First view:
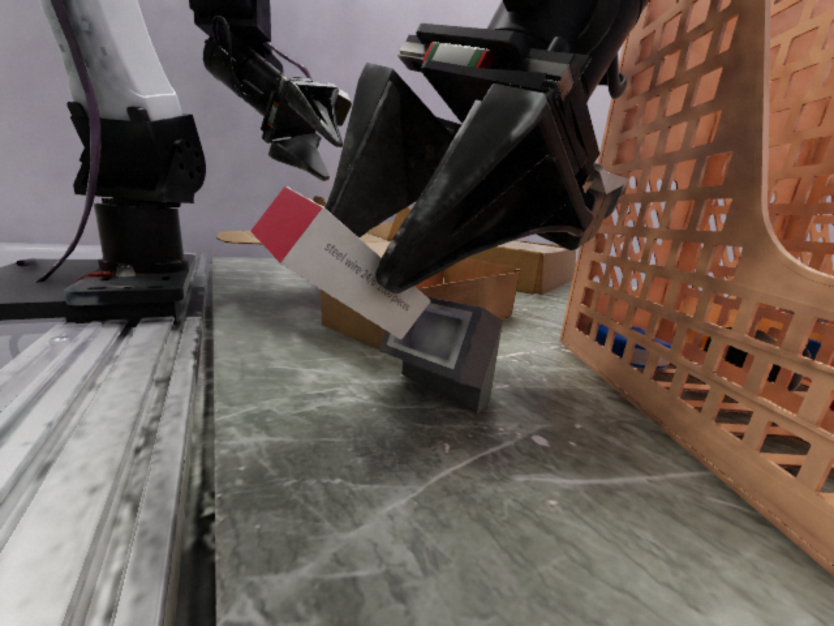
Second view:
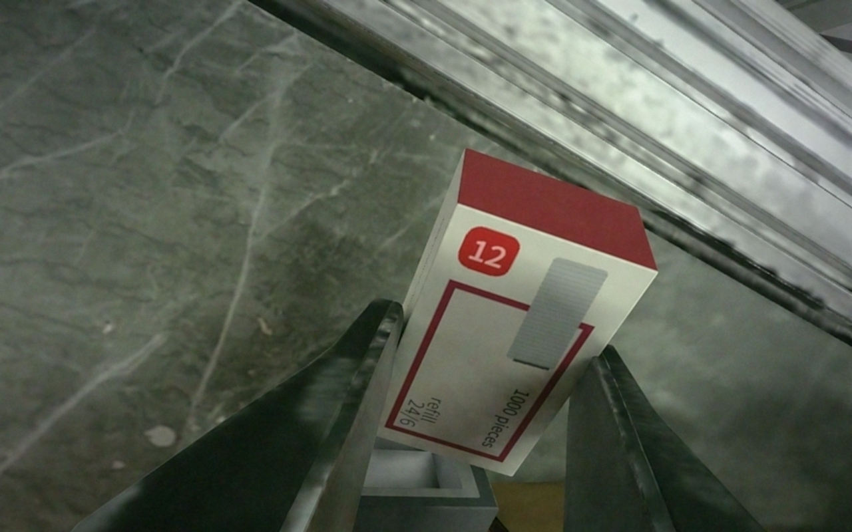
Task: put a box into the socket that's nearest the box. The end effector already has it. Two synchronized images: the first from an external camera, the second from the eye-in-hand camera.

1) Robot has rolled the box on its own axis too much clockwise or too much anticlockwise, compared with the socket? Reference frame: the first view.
clockwise
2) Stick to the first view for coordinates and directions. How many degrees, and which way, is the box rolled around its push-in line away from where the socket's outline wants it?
16.6° clockwise.
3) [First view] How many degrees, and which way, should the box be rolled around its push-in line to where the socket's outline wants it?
16.6° counterclockwise.
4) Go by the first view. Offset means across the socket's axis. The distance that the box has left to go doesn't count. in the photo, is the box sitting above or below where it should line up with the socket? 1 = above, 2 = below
1
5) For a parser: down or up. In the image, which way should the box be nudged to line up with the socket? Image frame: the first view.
down
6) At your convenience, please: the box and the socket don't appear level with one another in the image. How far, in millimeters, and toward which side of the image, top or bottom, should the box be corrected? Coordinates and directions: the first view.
Toward the bottom, 5.4 mm
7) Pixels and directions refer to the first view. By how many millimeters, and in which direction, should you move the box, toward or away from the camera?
9.0 mm toward the camera
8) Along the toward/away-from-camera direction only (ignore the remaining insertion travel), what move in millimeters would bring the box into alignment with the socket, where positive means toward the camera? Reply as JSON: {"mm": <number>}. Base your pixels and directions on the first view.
{"mm": 9.0}
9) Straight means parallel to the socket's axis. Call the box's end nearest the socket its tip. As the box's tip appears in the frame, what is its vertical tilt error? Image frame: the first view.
Tip tilted down
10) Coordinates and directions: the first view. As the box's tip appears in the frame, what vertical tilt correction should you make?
Tip tilted up
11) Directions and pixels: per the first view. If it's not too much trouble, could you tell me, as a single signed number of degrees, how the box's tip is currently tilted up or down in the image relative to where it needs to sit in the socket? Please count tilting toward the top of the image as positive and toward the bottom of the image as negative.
-8.0°
